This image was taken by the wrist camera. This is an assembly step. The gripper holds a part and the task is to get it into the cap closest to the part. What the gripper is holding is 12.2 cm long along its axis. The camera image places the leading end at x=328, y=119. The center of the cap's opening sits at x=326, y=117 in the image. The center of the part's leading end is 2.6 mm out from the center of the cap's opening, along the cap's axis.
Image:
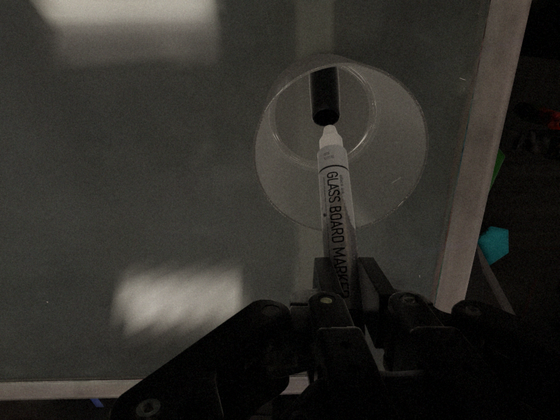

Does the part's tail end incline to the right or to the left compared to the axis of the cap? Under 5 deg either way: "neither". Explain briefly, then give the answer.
Leading end at x=328, y=119
50 mm back along its center line: x=335, y=195
If it were straight, that would be at x=333, y=196
The difference has a component of 2.0 px to the right
At about 2.01 px/mm, that's 2.0 / 2.01 = 1.0 mm
Its tail end leans asin(1.0 / 50) = 1° that way, so its leading end points to the left
Answer: neither
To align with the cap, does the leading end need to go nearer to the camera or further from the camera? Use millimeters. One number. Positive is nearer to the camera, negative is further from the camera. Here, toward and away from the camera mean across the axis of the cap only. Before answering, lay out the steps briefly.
Leading end at x=328, y=119, cap at x=326, y=117
Gap along the axis ≈ 2.6 mm
Pushed straight in, it lands at x=328, y=116
Its miss has a component of 0.7 px nearer to the camera
Scale that way ≈ 1.2 px/mm
Offset = 0.7 / 1.2 = 0.6 mm
Answer: -0.6
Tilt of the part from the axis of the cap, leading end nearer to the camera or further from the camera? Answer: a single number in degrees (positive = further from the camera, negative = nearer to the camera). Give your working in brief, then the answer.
If it were straight, the part would be seen about 49° from end-on
It's seen about 47° from end-on
Its tail end leans 49 - 47 = 2° nearer to the camera, so its leading end points further from the camera
Answer: 2
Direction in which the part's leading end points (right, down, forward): [0.00, -0.87, 0.50]
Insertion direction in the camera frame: [0.01, -0.88, 0.47]
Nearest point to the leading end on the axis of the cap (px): x=326, y=120
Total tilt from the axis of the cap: 2 deg
